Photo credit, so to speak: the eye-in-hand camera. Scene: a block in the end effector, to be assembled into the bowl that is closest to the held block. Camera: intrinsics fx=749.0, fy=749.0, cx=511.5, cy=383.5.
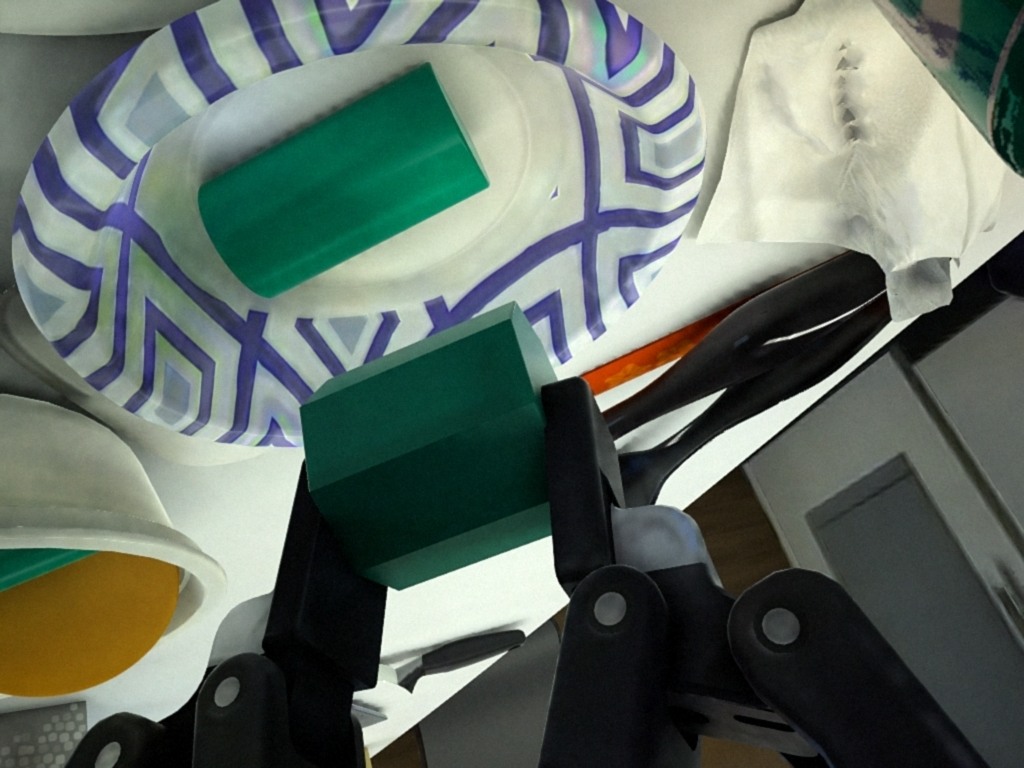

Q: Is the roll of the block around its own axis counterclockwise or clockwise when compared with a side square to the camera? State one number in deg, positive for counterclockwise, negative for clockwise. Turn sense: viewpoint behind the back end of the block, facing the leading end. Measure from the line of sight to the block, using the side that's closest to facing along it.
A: +17

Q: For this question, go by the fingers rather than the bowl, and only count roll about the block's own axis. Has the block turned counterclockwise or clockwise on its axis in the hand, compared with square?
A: clockwise

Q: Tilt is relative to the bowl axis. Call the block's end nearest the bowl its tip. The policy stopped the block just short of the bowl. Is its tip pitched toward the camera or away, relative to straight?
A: Its tip is pitched away from the camera.

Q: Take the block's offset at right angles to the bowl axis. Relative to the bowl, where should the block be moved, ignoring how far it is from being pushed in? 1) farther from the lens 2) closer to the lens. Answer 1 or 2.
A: 1

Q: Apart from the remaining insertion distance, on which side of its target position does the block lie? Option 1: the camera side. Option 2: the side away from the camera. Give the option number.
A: 1

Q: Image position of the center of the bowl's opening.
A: [406, 285]

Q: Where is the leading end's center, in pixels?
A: [435, 360]

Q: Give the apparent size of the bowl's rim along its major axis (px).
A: 583 px

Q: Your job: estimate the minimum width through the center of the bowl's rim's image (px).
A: 361 px

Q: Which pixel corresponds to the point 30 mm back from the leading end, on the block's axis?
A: [468, 498]

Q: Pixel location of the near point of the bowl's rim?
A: [333, 51]

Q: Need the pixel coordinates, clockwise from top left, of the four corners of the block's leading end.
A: [321, 377], [512, 295], [543, 344], [369, 415]

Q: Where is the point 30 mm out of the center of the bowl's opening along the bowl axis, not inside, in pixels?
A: [439, 393]

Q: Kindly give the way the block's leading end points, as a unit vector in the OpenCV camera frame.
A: [-0.25, -0.83, 0.50]

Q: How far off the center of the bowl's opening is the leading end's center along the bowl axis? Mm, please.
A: 31 mm

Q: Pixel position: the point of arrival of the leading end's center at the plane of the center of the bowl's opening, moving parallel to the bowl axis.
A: [398, 241]

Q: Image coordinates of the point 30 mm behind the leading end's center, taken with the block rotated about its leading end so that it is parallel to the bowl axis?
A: [478, 499]
